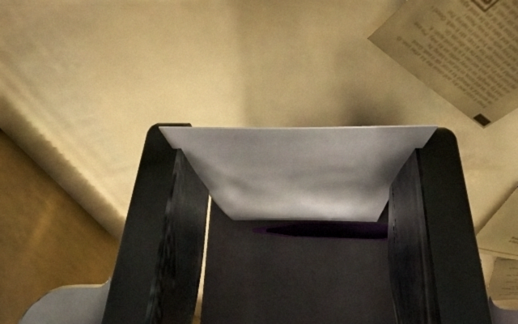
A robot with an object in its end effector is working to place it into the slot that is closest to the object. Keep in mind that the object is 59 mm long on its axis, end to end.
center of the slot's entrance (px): (339,230)
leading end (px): (303,220)
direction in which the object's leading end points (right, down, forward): [0.13, 0.34, 0.93]
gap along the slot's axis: 1.7 mm
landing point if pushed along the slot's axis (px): (303,222)
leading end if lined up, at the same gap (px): (339,228)

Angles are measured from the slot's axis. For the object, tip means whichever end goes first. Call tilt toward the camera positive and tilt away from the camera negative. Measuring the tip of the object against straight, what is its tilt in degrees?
-6°

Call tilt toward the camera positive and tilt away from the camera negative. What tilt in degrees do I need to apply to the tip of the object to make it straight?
+6°

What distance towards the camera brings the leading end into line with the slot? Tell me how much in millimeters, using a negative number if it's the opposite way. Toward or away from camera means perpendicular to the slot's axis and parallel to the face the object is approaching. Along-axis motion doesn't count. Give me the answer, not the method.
+0.6

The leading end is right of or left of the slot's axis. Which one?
left

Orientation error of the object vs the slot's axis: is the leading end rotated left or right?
right
